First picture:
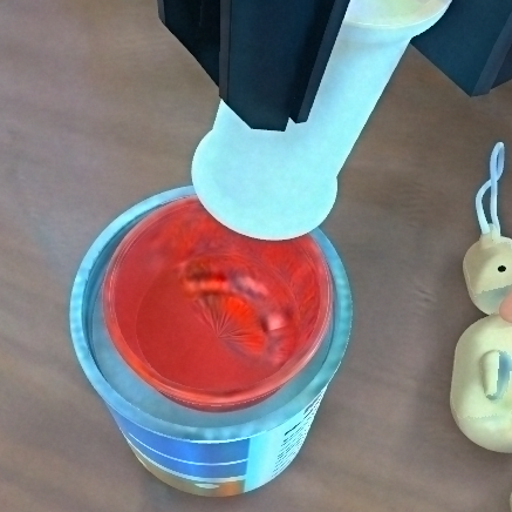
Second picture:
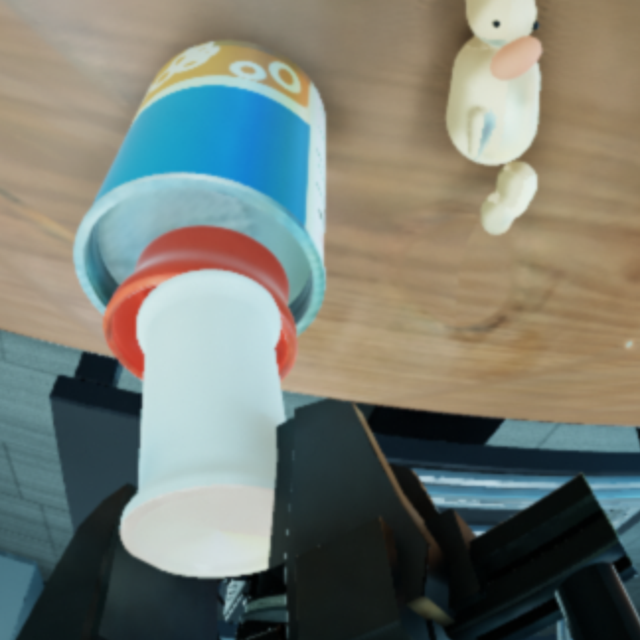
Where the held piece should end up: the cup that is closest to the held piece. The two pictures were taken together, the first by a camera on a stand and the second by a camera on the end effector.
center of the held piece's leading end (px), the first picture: (262, 180)
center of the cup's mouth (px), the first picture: (215, 289)
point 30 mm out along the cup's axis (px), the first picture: (211, 210)
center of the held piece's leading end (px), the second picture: (208, 325)
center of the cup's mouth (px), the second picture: (197, 347)
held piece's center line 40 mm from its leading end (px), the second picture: (216, 489)
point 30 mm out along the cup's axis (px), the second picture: (173, 455)
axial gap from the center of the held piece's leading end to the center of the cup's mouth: 10 mm
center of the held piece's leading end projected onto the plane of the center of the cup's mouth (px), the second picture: (216, 289)
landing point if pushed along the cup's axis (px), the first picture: (260, 208)

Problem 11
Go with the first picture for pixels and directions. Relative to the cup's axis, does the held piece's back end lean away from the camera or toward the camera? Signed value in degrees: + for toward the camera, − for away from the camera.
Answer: -5.2

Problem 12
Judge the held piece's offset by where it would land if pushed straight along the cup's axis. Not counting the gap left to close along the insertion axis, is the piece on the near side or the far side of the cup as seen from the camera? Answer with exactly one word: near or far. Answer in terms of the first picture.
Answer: far
